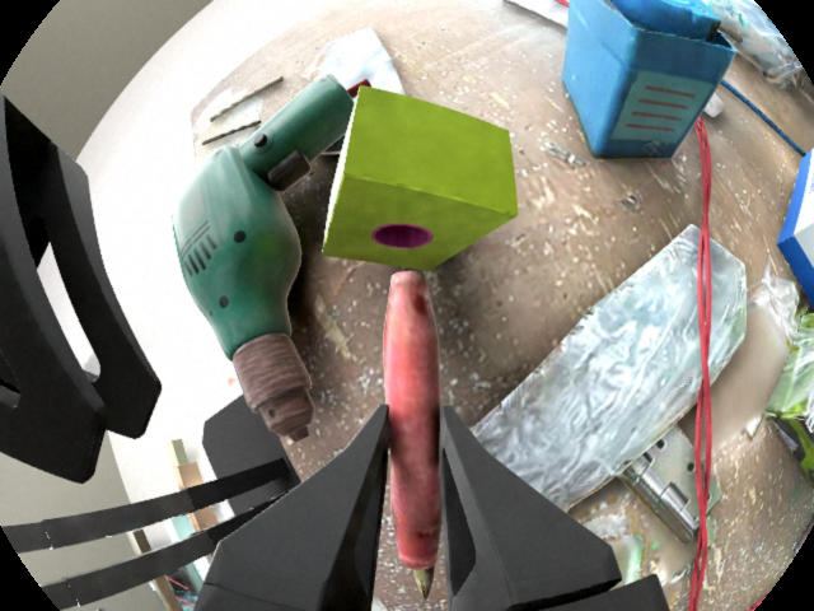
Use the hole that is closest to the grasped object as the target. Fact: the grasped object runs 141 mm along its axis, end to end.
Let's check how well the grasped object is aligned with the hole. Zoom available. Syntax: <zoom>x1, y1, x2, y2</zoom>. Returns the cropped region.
<zoom>230, 140, 540, 450</zoom>
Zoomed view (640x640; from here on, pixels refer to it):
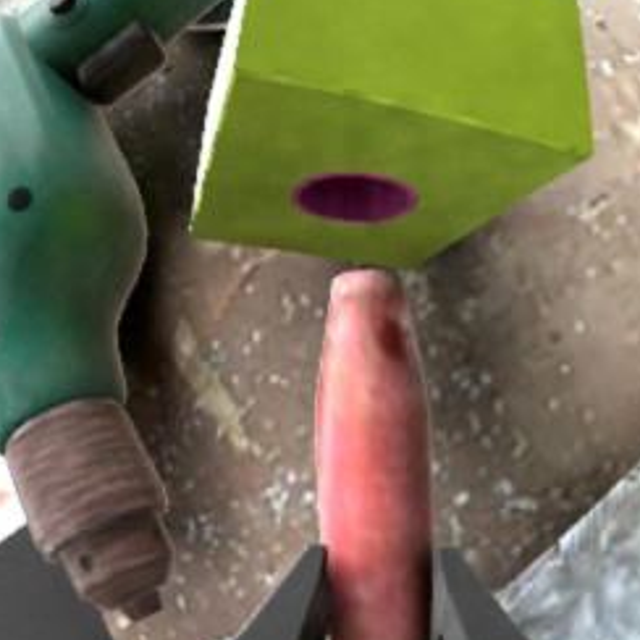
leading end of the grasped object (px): (366, 280)
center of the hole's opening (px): (353, 200)
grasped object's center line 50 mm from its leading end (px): (374, 562)
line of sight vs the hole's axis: 68°

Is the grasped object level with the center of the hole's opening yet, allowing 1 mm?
no
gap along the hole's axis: 15.5 mm
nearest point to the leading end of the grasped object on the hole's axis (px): (348, 279)
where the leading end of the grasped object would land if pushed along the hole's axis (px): (370, 201)

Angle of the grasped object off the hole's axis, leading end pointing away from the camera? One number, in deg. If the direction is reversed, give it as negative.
1

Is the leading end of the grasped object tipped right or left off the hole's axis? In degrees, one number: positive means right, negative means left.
-5

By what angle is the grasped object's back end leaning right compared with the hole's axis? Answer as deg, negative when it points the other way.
5

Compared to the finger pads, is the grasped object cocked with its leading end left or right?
left
